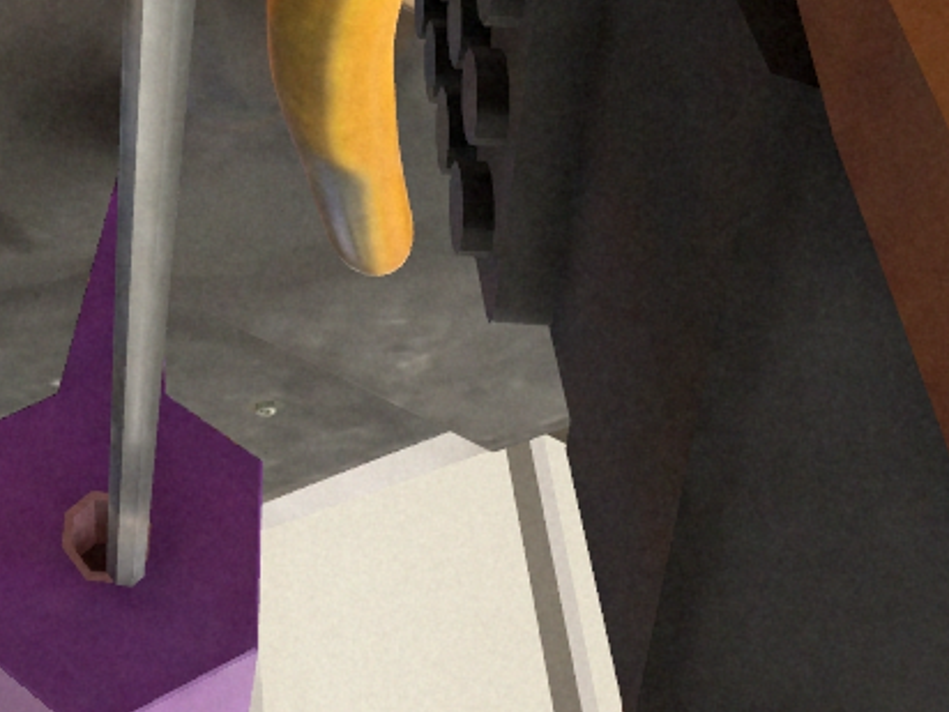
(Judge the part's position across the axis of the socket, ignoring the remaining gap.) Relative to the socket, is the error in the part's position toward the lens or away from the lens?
Toward the lens
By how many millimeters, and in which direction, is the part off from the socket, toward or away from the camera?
4.8 mm toward the camera
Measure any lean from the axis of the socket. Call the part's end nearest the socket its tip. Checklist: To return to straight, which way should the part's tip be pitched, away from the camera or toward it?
The tip should be pitched 3.4° away from the camera.
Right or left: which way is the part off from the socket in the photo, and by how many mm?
Right, 2.5 mm
